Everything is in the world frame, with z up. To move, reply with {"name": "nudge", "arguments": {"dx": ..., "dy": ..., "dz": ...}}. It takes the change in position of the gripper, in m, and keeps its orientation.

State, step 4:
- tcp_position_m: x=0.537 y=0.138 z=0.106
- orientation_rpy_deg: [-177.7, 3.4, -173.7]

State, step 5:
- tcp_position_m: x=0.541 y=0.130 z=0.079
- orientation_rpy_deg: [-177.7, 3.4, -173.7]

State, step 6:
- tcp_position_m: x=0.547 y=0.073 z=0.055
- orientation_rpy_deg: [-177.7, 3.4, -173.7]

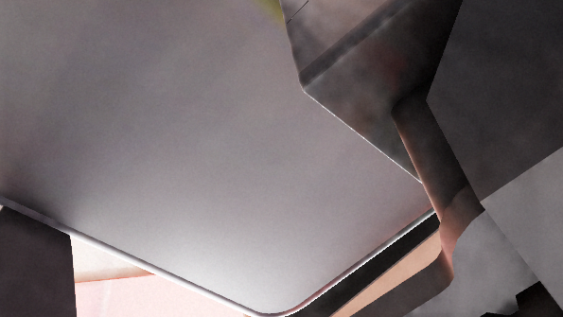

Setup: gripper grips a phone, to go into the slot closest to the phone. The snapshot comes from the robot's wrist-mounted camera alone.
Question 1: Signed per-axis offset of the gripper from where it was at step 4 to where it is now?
x=0.010 y=-0.065 z=-0.051
